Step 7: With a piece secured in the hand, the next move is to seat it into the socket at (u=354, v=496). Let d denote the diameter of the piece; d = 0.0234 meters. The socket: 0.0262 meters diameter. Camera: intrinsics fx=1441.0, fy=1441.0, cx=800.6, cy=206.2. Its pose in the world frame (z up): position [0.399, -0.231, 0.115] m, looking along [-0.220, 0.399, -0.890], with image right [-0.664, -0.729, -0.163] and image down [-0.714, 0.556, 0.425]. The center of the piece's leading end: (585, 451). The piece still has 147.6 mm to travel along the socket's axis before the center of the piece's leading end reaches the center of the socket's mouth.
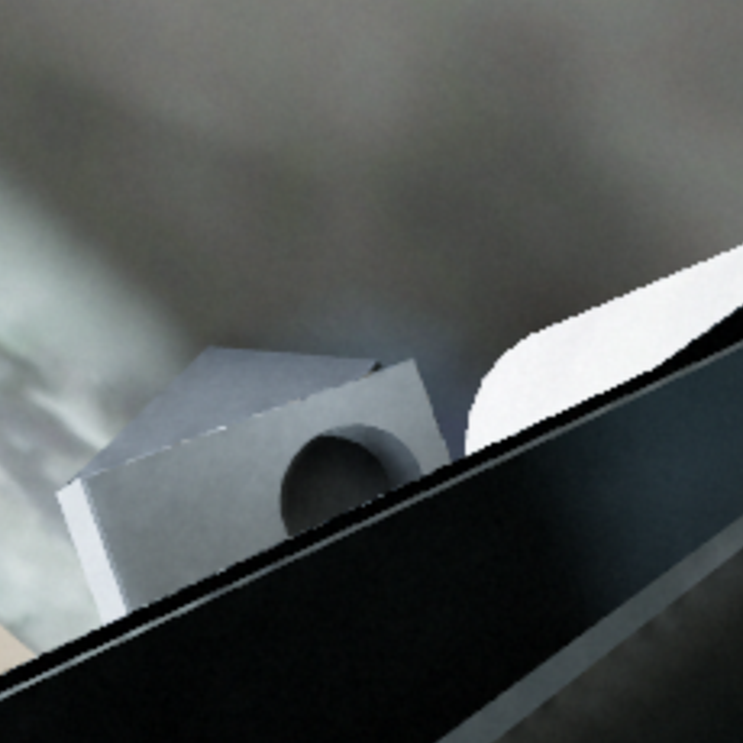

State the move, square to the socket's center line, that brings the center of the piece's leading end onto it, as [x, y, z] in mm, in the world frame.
[-9.5, -8.3, -12.4]

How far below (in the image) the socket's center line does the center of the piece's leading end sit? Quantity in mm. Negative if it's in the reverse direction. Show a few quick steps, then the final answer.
Leading end at (585, 451), socket at (354, 496)
Gap along the axis ≈ 147.6 mm
Pushed straight in, it lands at (255, 525)
Its miss has a component of 31.9 px down in the image
Scale that way ≈ 5.7 px/mm
Offset = 31.9 / 5.7 = 5.6 mm
So: 5.6

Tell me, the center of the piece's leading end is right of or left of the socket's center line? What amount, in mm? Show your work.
Leading end at (585, 451), socket at (354, 496)
Gap along the axis ≈ 147.6 mm
Pushed straight in, it lands at (255, 525)
Its miss has a component of 96.2 px left
Scale that way ≈ 5.72 px/mm
Offset = 96.2 / 5.72 = 16.8 mm
So: left, 16.8 mm

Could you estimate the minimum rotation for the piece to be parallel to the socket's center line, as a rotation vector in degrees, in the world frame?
[-4, 0, 0]

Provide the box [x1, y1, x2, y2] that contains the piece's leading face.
[462, 325, 698, 584]

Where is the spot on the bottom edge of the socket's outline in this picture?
(348, 571)

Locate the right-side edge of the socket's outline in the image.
(425, 499)

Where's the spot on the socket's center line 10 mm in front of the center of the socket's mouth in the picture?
(369, 493)

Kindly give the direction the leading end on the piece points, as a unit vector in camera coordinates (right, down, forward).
[-0.55, 0.28, 0.79]
